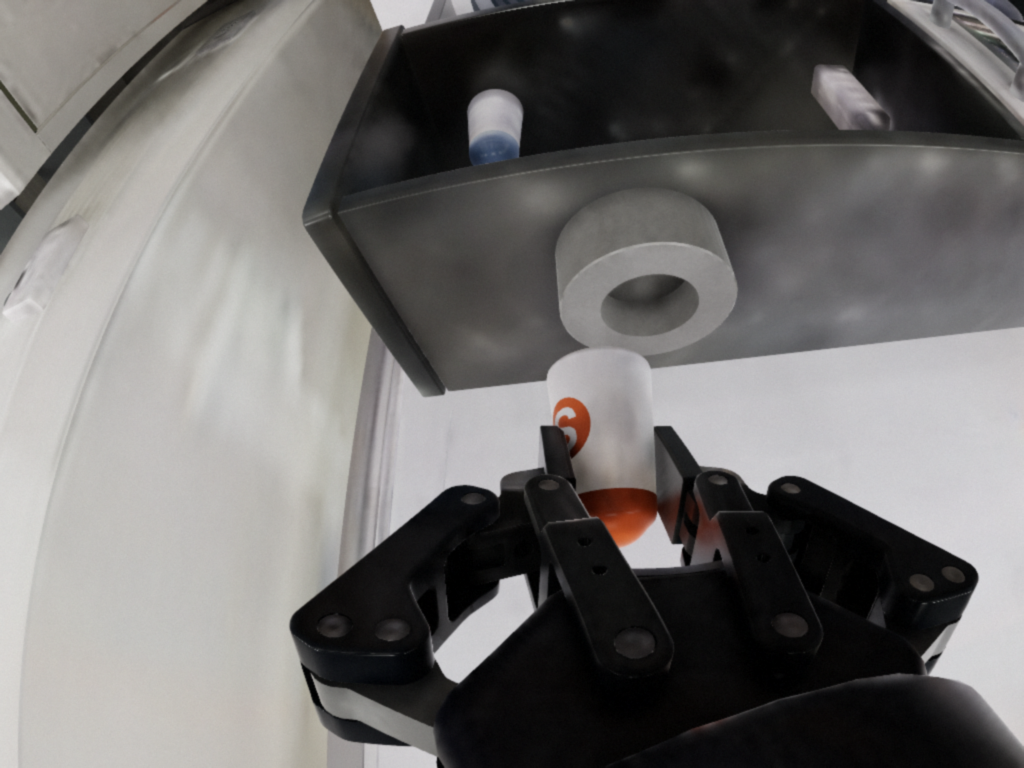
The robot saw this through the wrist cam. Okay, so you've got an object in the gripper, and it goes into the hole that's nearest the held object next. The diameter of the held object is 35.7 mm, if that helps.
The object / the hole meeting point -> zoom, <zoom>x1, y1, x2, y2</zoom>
<zoom>390, 230, 800, 640</zoom>
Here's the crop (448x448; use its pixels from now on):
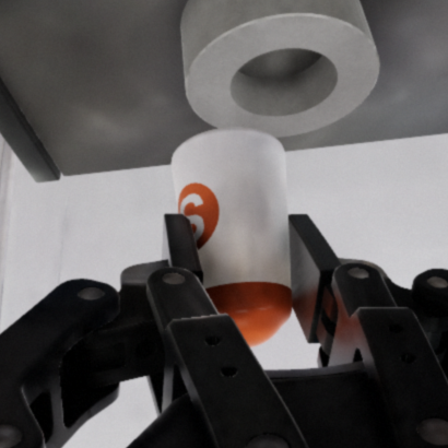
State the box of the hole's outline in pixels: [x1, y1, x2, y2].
[229, 48, 337, 116]
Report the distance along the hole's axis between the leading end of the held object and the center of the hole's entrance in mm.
24 mm
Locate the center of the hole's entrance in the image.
[284, 84]
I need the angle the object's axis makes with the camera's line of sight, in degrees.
60°
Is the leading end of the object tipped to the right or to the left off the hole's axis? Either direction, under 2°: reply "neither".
neither
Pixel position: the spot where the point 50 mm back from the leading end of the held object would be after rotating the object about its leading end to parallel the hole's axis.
[241, 310]
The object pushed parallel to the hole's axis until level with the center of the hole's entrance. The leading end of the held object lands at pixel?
[221, 95]
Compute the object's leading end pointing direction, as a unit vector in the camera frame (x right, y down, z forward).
[-0.01, -0.88, 0.48]
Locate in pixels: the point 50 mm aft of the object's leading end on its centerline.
[241, 311]
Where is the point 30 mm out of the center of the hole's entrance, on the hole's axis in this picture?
[298, 162]
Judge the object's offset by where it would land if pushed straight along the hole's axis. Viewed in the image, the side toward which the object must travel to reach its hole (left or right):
Right
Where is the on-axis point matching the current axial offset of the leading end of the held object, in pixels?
[295, 144]
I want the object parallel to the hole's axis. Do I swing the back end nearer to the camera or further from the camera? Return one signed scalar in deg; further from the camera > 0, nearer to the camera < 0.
-1
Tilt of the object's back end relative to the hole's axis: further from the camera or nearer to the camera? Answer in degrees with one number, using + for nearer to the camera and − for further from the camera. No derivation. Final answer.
-1
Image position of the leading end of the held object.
[227, 155]
